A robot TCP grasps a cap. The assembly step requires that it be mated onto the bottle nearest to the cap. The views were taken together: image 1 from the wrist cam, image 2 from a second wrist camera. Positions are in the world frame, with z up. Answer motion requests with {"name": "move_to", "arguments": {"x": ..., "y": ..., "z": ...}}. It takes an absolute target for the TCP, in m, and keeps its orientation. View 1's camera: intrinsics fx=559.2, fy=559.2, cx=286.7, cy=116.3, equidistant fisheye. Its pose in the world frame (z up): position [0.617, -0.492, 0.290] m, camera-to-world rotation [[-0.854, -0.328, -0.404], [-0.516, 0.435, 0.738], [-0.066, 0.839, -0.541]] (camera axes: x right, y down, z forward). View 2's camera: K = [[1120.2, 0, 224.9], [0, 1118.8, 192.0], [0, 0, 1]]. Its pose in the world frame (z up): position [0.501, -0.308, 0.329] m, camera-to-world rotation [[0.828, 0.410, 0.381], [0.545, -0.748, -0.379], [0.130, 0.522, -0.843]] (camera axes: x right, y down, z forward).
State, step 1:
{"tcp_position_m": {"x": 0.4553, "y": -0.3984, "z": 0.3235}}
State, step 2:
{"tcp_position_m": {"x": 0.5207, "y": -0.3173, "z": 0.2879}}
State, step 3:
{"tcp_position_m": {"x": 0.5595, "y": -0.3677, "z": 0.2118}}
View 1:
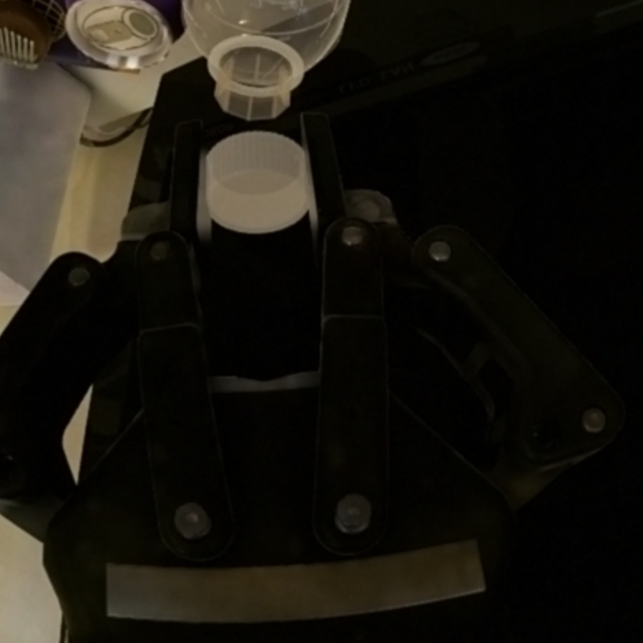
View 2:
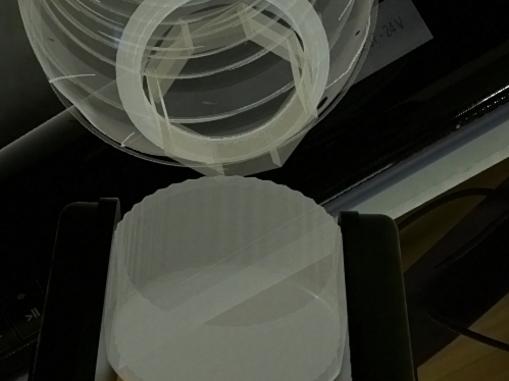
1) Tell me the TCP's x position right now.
0.5595 m
